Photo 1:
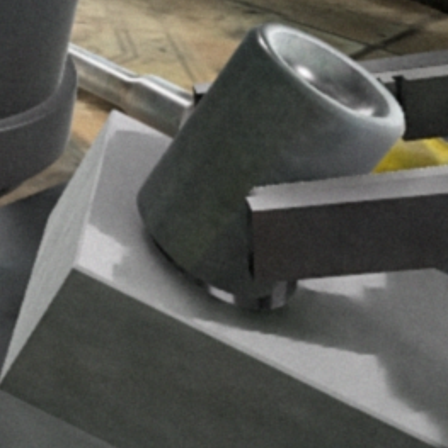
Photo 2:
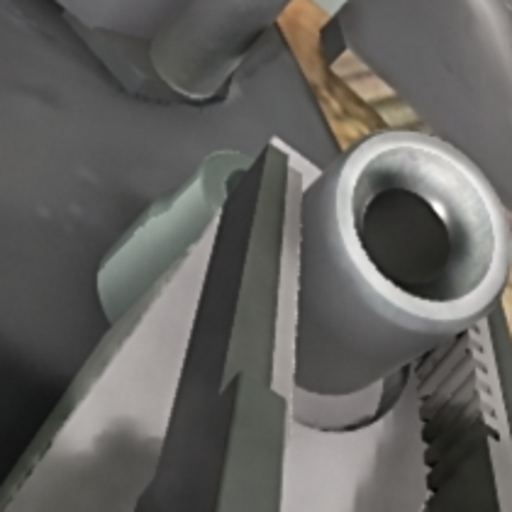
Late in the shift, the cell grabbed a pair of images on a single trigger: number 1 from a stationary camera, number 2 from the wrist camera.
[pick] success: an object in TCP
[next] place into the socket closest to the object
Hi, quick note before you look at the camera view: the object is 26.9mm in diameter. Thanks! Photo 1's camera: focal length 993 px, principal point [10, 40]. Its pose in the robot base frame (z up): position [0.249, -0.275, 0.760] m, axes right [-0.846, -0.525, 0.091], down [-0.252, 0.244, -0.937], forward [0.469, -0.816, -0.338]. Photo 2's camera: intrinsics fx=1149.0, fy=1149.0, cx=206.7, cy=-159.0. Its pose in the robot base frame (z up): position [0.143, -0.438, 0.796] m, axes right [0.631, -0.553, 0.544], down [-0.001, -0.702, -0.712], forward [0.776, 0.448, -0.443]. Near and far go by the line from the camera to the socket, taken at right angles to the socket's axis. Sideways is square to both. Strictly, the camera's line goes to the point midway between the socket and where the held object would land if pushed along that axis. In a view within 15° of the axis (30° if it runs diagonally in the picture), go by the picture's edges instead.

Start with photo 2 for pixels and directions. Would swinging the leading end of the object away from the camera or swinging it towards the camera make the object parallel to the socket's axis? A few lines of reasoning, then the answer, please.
Leading end at [322, 300]
30 mm back along its center line: [408, 233]
If it were straight, that would be at [399, 215]
The difference has a component of 6.5 px towards the camera
At about 6.07 px/mm, that's 6.5 / 6.07 = 1.1 mm
Its rear end leans asin(1.1 / 30) = 2° that way, so its leading end points away from the camera
Answer: Towards

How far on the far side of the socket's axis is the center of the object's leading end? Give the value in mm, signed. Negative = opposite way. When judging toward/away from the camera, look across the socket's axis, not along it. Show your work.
Photo 2: leading end at [322, 300], socket at [322, 329]
Photo 1: leading end at [207, 235], socket at [219, 240]
Let g be the gap along the axis, d the offset away from photo 2's camera, and s the offset to the right in photo 2
s ≈ -2.8 mm
In photo 2 it looks 2.8 mm out along the axis: 0.5 g + 0.87 d + 0.01 s = 2.8
In photo 1 it looks -0.5 mm out along the axis: 0.84 g - 0.08 d + 0.53 s = -0.5
Solving: g = 1.4 mm, d = 2.4 mm
Answer: 2.4

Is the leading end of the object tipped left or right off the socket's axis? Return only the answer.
Left

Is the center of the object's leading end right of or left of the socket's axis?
Left

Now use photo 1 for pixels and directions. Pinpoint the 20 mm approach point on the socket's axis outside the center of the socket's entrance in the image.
[282, 153]

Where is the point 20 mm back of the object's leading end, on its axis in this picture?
[275, 145]

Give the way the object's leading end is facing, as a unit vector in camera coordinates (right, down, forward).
[-0.45, 0.79, 0.42]

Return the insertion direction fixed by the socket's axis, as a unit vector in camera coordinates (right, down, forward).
[-0.39, 0.78, 0.48]

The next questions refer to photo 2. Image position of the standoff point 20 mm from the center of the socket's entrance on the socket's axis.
[372, 276]

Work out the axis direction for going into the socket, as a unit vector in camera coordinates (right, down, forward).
[-0.28, 0.66, 0.69]

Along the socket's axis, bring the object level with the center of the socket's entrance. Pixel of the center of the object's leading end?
[318, 304]

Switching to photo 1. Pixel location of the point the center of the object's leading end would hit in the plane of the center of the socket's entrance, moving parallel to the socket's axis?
[203, 240]
